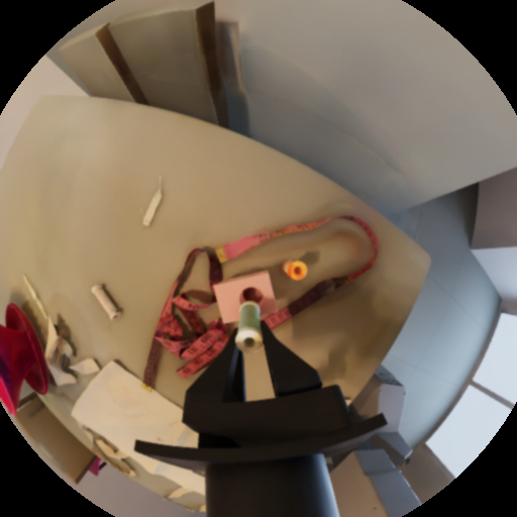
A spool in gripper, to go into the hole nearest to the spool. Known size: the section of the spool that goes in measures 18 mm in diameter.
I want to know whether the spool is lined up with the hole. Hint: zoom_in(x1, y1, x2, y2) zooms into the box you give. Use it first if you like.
zoom_in(190, 270, 300, 380)
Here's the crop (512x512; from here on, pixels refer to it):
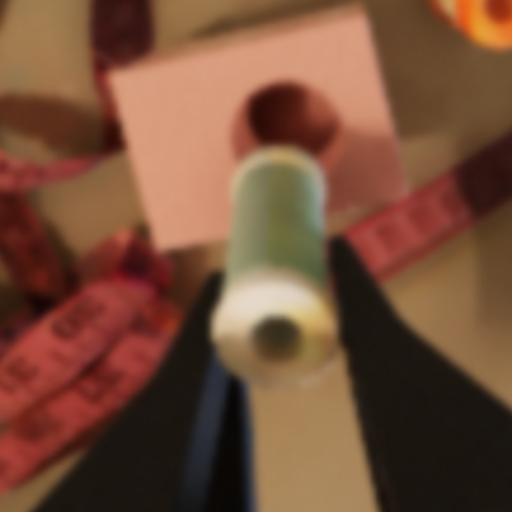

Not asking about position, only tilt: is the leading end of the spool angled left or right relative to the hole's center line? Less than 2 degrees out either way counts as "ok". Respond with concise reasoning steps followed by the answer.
Leading end at (278, 186)
50 mm back along its center line: (276, 316)
If it were straight, that would be at (254, 267)
The difference has a component of 20.8 px right
At about 6.97 px/mm, that's 20.8 / 6.97 = 3.0 mm
Its rear end leans asin(3.0 / 50) = 3° that way, so its leading end points left
=> Left

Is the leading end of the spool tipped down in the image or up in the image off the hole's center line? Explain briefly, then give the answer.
Leading end at (278, 186)
50 mm back along its center line: (276, 316)
If it were straight, that would be at (254, 267)
The difference has a component of 49.8 px down in the image
At about 6.43 px/mm, that's 49.8 / 6.43 = 7.7 mm
Its rear end leans asin(7.7 / 50) = 9° that way, so its leading end points up in the image
=> Up

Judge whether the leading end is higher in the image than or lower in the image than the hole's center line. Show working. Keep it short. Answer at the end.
Leading end at (278, 186), hole at (286, 137)
Gap along the axis ≈ 12.8 mm
Pushed straight in, it lands at (282, 172)
Its miss has a component of 35.2 px down in the image
Scale that way ≈ 4.72 px/mm
Offset = 35.2 / 4.72 = 7.5 mm
=> Lower

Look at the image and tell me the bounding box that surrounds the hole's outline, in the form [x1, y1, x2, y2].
[230, 81, 343, 192]

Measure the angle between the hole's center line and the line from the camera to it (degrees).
11 degrees

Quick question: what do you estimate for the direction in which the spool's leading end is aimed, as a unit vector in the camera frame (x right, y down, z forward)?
[-0.03, -0.14, 0.99]

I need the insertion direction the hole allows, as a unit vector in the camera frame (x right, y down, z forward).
[0.03, 0.02, 1.00]
